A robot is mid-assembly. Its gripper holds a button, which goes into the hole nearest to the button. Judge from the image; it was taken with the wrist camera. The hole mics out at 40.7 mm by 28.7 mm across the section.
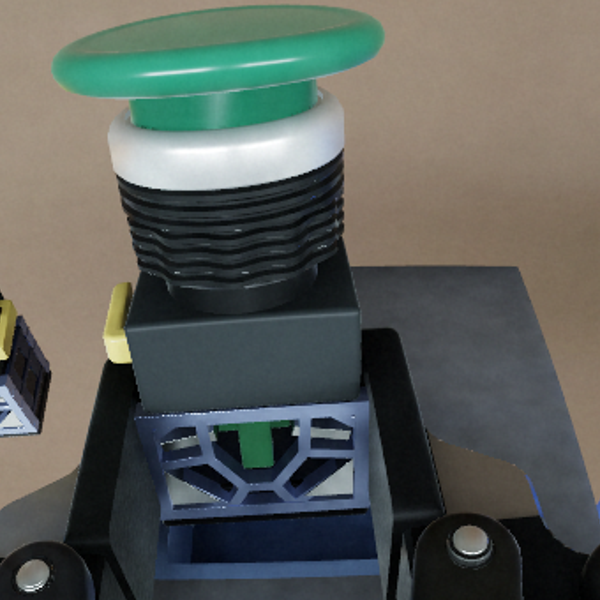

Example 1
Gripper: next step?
Swing the button's tail end 11° to the near side, pivoting on its leading end. Turn it 2° clockwise, as seen from its tail end. Move the button 2 mm right. Then push it straight in.

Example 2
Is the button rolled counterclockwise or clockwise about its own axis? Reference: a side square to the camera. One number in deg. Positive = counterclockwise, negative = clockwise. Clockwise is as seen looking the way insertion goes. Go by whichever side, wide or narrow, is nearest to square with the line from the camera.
-4

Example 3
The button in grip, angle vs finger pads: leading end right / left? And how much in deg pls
1° left

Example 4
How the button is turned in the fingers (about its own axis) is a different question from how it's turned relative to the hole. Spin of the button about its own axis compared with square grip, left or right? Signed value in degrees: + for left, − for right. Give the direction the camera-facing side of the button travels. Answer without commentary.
0

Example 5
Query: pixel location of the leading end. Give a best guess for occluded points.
(264, 476)

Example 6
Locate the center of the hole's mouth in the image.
(279, 492)

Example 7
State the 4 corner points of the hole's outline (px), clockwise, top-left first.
(178, 435), (381, 428), (395, 558), (165, 564)

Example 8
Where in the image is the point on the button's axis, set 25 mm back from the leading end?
(251, 364)

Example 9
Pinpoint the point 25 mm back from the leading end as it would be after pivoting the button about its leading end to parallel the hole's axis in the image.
(252, 385)
